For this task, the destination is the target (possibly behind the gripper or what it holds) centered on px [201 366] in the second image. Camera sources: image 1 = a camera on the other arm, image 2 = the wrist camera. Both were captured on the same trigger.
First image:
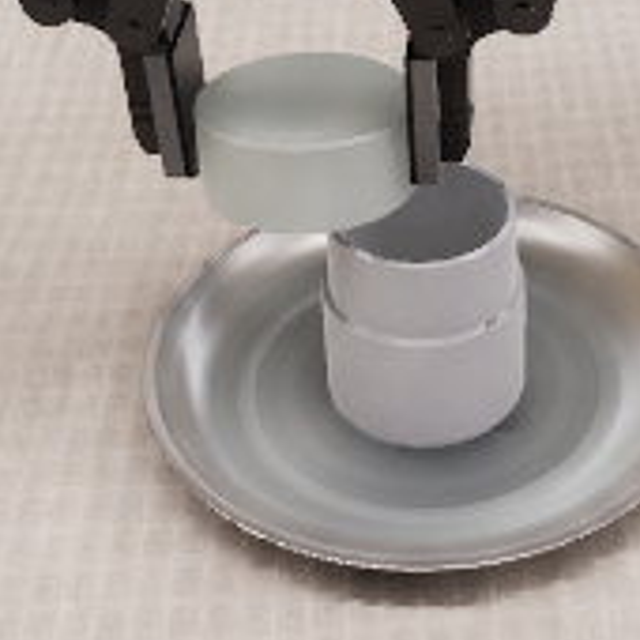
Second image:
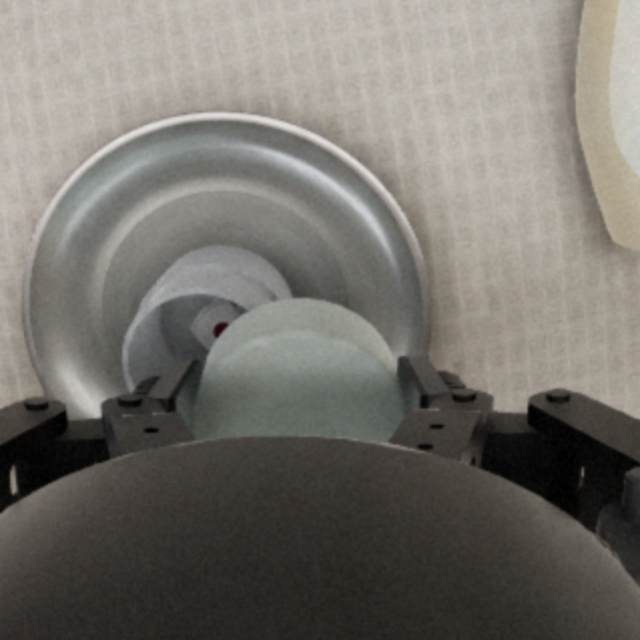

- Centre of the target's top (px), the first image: (420, 208)
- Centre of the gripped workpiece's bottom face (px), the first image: (310, 179)
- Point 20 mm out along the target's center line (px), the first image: (418, 137)
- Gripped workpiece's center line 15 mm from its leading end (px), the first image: (306, 123)
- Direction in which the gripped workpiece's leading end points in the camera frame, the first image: [0.02, 0.92, 0.40]
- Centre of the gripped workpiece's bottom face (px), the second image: (299, 386)
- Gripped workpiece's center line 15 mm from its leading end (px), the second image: (299, 414)
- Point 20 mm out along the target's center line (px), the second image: (190, 393)
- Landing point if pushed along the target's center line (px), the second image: (300, 381)
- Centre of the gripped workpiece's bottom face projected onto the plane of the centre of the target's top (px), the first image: (311, 193)
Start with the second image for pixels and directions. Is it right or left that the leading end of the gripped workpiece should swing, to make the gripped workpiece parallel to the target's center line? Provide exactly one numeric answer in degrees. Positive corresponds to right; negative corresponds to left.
2
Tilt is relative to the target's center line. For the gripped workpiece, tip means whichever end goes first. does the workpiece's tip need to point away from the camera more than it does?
yes
